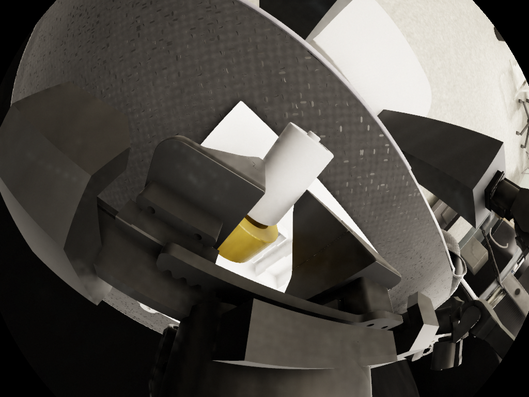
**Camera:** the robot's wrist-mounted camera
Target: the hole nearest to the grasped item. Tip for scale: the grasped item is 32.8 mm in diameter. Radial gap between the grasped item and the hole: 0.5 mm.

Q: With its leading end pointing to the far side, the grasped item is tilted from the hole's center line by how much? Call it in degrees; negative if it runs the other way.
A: 7
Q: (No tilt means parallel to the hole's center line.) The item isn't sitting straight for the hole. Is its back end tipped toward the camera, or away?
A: Toward
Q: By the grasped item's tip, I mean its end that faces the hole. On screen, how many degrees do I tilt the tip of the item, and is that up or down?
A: 10°, up
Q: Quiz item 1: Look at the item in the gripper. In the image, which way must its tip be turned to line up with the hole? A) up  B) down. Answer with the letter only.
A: A
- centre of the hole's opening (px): (251, 208)
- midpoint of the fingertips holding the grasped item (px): (283, 180)
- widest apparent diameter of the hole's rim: 49 px
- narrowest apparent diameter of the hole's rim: 20 px
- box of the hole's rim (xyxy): [232, 189, 268, 229]
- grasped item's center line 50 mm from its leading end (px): (303, 149)
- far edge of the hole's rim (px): (258, 203)
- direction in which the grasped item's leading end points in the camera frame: [-0.55, 0.72, 0.42]
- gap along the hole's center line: 4.0 mm
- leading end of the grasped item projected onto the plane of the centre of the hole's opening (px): (254, 212)
